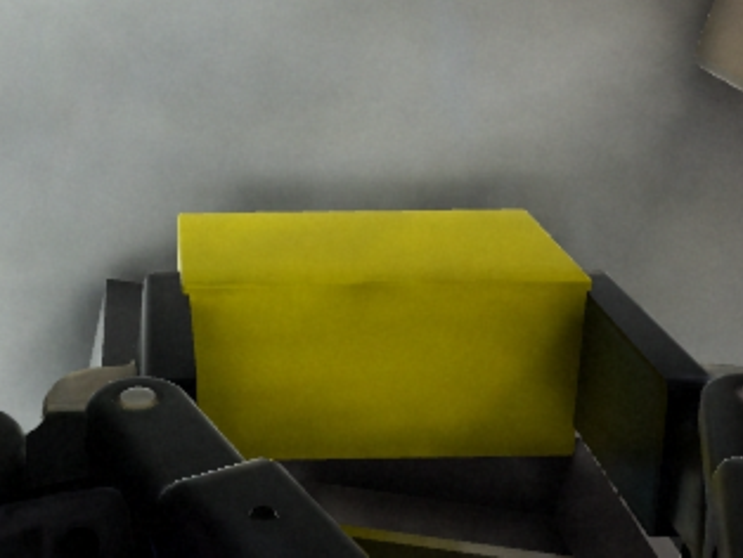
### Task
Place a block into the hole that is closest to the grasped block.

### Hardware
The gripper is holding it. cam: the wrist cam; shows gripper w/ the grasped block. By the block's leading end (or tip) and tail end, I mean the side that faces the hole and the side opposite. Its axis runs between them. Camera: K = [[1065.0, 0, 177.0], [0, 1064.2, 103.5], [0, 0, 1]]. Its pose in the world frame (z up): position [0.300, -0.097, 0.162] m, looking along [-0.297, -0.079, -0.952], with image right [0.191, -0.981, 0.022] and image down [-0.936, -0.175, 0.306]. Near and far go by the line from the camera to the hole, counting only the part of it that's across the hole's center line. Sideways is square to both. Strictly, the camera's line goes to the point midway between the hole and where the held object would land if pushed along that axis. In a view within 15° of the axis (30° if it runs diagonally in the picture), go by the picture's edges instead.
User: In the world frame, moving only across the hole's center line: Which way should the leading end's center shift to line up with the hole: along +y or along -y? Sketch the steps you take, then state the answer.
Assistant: Move right ≈ 14.2 mm, along [0.00, -0.93, 0.37]
Move to the far side ≈ 2.1 mm, along [0.00, -0.37, -0.93]
y: 14.2 × -0.93 + 2.1 × -0.37 = -14.0 mm
So: -y

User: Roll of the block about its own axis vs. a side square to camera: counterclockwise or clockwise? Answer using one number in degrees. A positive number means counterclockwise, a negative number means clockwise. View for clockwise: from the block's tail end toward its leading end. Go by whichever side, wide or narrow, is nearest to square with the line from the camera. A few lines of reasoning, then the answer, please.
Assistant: Across its leading end, its midline runs from (179,411) to (541,405)
Square to the camera, that would run from (182,391) to (550,426)
So it's rolled about 12° counterclockwise
So: +12

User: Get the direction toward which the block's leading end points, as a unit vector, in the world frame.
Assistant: [-0.98, -0.19, 0.05]

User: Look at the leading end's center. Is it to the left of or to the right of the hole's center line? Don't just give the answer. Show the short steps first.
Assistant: Leading end at (361,408), hole at (436,470)
Gap along the axis ≈ 7.3 mm
Pushed straight in, it lands at (350,445)
Its miss has a component of 89.6 px left
Scale that way ≈ 6.31 px/mm
Offset = 89.6 / 6.31 = 14.2 mm
So: Left

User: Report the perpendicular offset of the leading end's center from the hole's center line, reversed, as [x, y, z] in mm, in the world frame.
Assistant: [0.0, -14.0, 3.3]

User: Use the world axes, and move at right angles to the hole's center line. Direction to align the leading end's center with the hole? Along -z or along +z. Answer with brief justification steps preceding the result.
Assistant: Move right ≈ 14.2 mm, along [0.00, -0.93, 0.37]
Move to the far side ≈ 2.1 mm, along [0.00, -0.37, -0.93]
z: 14.2 × 0.37 + 2.1 × -0.93 = 3.3 mm
So: +z

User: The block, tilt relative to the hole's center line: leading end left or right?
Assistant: Right

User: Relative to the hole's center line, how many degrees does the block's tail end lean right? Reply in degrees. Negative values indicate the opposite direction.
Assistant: -11

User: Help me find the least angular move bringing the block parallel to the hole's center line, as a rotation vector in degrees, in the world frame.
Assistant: [0, -3, -11]
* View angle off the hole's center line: 58 deg
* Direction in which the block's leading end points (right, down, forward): [0.00, 0.97, 0.26]
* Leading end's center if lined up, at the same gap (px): (448,433)
